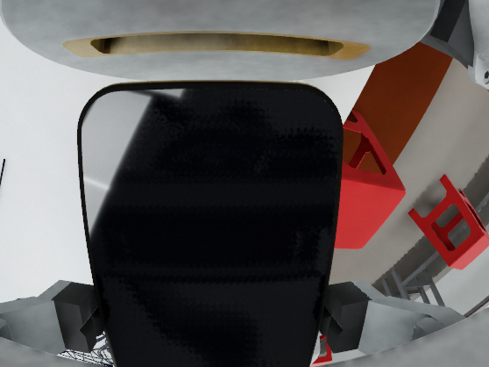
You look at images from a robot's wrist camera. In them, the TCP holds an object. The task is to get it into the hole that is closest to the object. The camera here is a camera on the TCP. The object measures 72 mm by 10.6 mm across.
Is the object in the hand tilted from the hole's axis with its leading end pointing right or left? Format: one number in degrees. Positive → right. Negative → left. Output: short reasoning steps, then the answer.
Leading end at [209, 81]
50 mm back along its center line: [210, 261]
If it were straight, that would be at [210, 266]
The difference has a component of 0.0 px left
At about 3.55 px/mm, that's 0.0 / 3.55 = 0.0 mm
Its rear end leans asin(0.0 / 50) = 0° that way
Answer: 0
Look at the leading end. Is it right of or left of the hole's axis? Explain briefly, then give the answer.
Leading end at [209, 81], hole at [218, 42]
Gap along the axis ≈ 13.2 mm
Pushed straight in, it lands at [209, 34]
Its miss has a component of 8.6 px left
Scale that way ≈ 3.58 px/mm
Offset = 8.6 / 3.58 = 2.4 mm
Answer: Left
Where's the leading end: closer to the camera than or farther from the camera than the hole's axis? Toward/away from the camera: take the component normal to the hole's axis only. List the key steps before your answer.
Leading end at [209, 81], hole at [218, 42]
Gap along the axis ≈ 13.2 mm
Pushed straight in, it lands at [209, 34]
Its miss has a component of 7.5 px closer to the camera
Scale that way ≈ 1.28 px/mm
Offset = 7.5 / 1.28 = 5.9 mm
Answer: Closer
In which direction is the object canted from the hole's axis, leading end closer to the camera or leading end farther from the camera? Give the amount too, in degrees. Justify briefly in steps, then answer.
If it were straight, the object would be seen about 77° from end-on
It's seen about 81° from end-on
Its rear end leans 81 - 77 = 4° farther from the camera, so its leading end points closer to the camera
Answer: Closer, 4 degrees
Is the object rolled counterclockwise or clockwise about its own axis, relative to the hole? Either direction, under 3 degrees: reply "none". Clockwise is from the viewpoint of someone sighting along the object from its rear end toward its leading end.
none
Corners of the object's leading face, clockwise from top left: [97, 82], [321, 82], [309, 86], [110, 87]
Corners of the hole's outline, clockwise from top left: [85, 40], [348, 43], [330, 56], [102, 54]
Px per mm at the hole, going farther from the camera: 1.2
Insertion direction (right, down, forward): [0.00, -1.00, -0.04]
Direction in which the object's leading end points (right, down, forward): [0.00, -0.99, -0.11]
